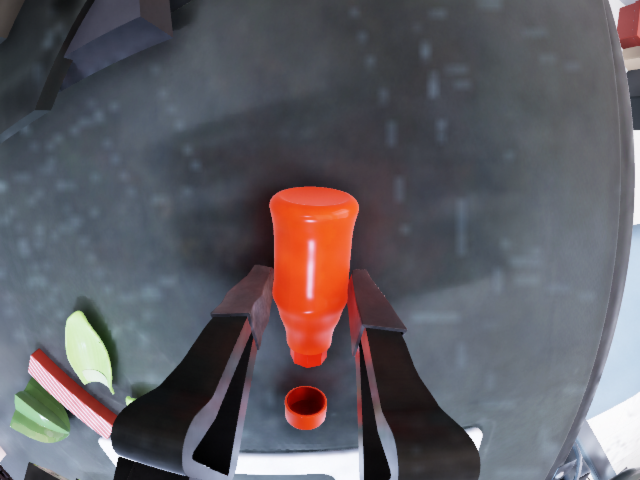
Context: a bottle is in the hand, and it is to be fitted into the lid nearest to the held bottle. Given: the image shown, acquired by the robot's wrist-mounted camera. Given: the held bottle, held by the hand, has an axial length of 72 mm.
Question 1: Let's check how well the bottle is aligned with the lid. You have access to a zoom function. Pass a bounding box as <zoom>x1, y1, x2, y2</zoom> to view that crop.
<zoom>190, 210, 430, 450</zoom>
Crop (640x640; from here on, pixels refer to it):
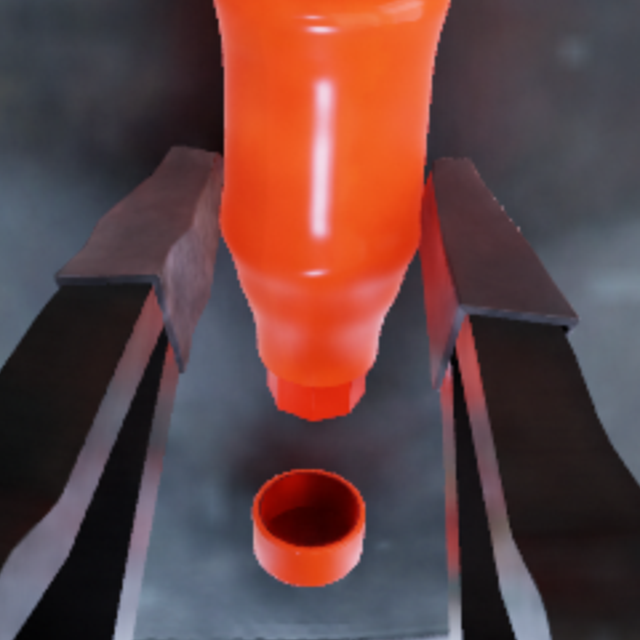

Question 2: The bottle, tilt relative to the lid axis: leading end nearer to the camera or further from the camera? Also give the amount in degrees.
further, 0.2°

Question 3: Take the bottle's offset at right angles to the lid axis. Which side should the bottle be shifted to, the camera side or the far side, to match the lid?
The camera side, 4.9 mm.

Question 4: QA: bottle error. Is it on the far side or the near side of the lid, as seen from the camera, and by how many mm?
Far side, 4.9 mm

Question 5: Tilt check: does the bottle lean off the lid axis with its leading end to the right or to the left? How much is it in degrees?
right, 0.5°
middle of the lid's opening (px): (309, 508)
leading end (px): (316, 388)
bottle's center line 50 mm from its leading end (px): (326, 115)
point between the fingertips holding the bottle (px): (322, 173)
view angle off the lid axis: 38.9°
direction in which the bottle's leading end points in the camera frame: [-0.05, 0.92, 0.39]
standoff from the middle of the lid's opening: 26.1 mm
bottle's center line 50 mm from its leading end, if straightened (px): (329, 115)
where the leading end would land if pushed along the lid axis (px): (311, 488)
